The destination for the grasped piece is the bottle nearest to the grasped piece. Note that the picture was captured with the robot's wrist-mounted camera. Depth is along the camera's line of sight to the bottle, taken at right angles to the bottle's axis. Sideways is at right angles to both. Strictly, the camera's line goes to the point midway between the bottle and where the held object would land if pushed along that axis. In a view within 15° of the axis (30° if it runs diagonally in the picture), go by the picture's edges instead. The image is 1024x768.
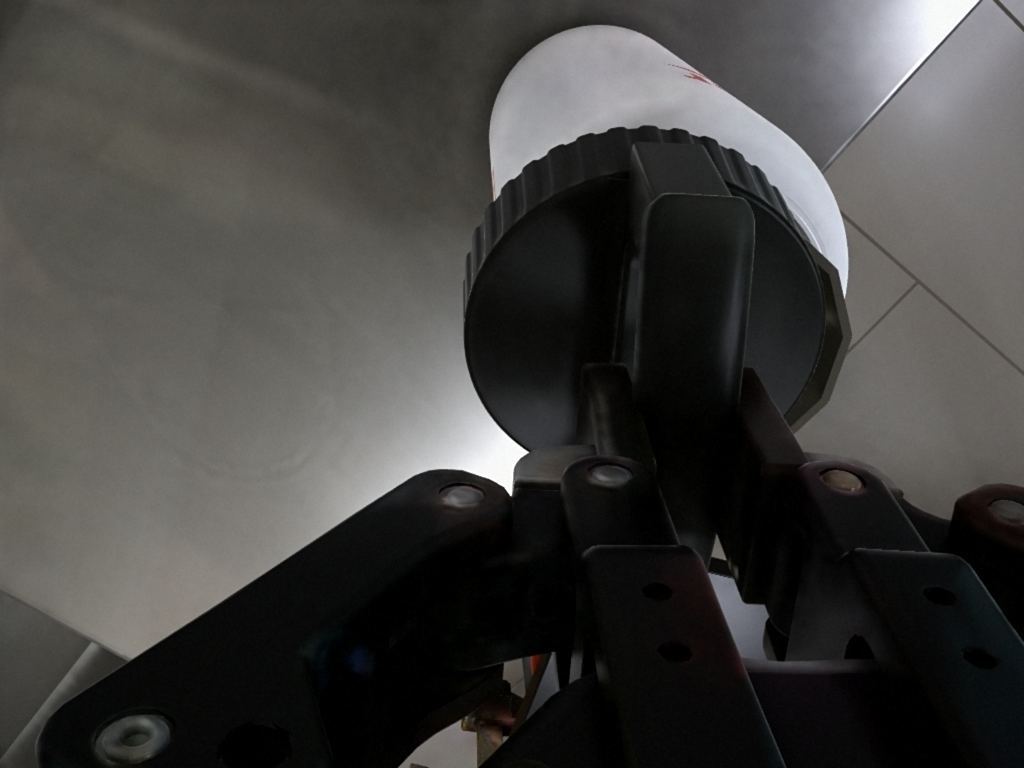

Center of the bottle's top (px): (709, 347)
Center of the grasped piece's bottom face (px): (631, 289)
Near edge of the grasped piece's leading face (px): (556, 144)
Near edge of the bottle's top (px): (651, 226)
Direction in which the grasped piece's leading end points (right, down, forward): [-0.01, -0.54, 0.84]
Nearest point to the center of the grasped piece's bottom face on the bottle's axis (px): (718, 363)
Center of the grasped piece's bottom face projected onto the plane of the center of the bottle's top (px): (626, 275)
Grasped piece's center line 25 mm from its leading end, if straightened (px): (650, 334)
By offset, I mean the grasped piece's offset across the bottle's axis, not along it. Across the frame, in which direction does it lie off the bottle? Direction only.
left
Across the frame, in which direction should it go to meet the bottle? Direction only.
right
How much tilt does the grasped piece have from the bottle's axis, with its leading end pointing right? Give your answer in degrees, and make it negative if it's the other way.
5
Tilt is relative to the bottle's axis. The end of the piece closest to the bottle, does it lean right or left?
It leans right.
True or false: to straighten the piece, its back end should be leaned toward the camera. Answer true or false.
true
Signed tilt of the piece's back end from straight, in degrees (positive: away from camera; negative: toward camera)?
+6°
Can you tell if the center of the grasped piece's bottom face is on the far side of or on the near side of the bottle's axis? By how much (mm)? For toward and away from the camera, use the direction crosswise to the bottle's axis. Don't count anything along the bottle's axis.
Near side, 23.8 mm
